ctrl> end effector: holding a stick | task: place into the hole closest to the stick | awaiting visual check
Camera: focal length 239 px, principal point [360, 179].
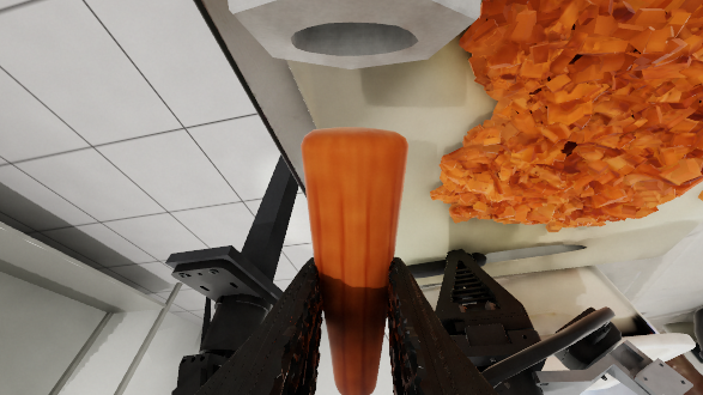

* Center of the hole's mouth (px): [355, 42]
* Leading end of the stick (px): [353, 128]
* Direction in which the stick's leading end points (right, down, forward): [0.00, -0.94, -0.34]
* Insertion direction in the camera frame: [-0.01, -0.98, -0.20]
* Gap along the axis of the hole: 20 mm
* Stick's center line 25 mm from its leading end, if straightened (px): [355, 221]
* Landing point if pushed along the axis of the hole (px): [352, 41]

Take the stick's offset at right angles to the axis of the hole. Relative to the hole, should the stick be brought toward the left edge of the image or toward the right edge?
It should be brought toward the right edge.

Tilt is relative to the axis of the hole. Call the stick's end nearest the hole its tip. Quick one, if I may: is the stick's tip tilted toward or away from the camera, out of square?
Toward

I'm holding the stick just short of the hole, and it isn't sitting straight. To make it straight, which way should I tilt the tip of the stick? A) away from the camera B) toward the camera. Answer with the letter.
A
